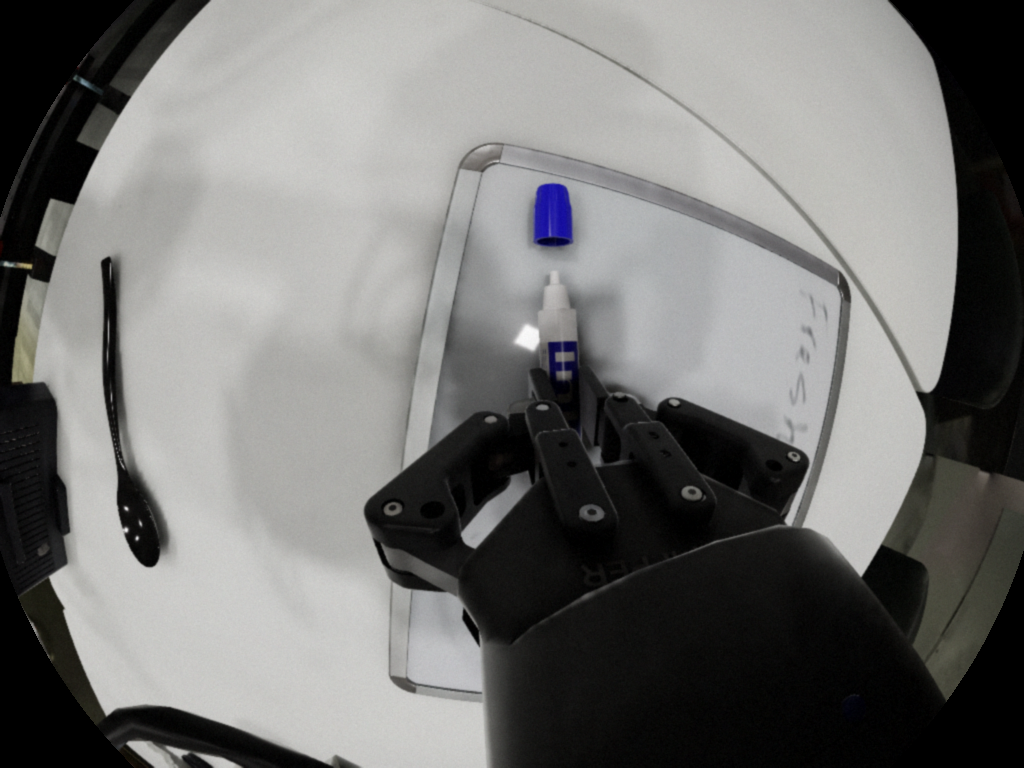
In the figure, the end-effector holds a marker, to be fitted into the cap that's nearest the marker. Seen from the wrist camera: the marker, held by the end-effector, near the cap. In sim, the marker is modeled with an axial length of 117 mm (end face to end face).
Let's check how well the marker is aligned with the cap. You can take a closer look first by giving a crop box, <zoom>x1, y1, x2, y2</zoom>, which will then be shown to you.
<zoom>480, 220, 660, 400</zoom>
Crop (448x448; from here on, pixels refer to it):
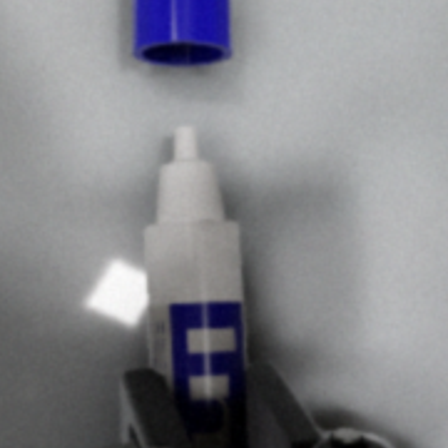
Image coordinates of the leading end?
[184, 128]
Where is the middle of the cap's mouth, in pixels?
[182, 54]
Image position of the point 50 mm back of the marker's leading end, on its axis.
[199, 398]
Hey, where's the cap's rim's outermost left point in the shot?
[141, 54]
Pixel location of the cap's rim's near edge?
[182, 42]
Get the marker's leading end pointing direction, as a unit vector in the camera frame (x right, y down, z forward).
[-0.05, -1.00, -0.07]
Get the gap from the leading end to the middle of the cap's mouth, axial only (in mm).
13.7 mm
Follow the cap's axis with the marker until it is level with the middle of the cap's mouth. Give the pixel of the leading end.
[183, 58]
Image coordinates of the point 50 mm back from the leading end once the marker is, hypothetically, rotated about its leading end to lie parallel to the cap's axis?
[183, 397]
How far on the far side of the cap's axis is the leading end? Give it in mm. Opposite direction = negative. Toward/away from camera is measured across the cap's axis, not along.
3.1
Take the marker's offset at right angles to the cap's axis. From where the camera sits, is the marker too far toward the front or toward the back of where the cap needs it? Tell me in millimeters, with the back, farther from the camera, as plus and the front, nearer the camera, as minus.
+3.1 mm
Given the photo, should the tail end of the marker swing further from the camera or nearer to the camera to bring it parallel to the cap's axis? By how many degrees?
Further, 2 degrees
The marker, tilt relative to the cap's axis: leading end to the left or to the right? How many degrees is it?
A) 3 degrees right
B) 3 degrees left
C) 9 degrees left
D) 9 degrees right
B
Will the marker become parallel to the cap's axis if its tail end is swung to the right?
No
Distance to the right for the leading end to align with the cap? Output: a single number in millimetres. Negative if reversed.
-0.2
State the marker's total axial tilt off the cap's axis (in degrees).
4 degrees
